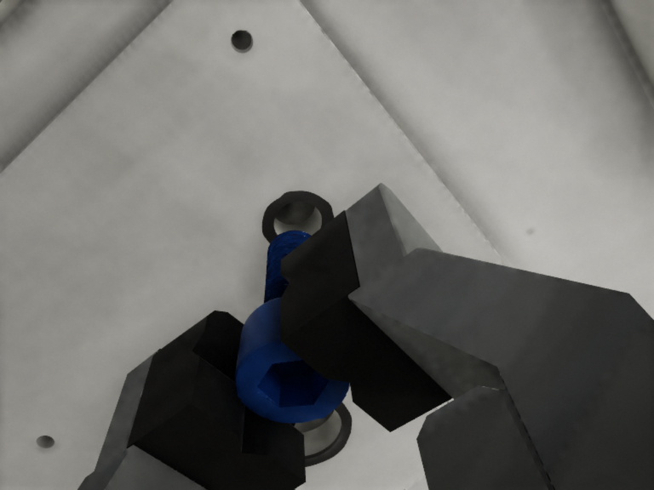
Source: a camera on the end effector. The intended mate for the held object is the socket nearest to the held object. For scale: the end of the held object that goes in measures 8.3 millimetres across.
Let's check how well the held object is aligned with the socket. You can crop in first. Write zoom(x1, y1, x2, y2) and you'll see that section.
zoom(180, 130, 450, 400)
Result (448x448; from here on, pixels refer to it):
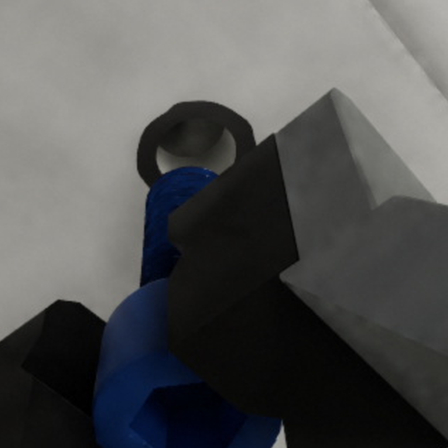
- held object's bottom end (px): [190, 202]
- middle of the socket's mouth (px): [197, 156]
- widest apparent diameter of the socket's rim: 81 px
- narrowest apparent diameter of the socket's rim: 74 px
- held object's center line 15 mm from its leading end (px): [187, 298]
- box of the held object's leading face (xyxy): [146, 163, 233, 238]
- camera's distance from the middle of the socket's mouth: 9.7 cm
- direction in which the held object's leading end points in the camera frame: [-0.04, -0.50, 0.86]
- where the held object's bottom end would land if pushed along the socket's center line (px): [177, 146]
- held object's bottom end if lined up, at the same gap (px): [212, 211]
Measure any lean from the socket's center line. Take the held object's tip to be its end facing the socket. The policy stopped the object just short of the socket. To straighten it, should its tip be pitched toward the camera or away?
Its tip should be pitched away from the camera.
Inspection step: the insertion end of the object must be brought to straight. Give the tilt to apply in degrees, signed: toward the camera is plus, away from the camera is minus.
-3°
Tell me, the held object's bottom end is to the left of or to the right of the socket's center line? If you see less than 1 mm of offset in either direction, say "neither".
left
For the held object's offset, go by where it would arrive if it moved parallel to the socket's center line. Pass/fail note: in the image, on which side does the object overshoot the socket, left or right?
Left
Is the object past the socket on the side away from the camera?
No
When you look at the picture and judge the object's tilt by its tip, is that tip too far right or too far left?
The tip is too far right.
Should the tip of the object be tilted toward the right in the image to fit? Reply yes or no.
no
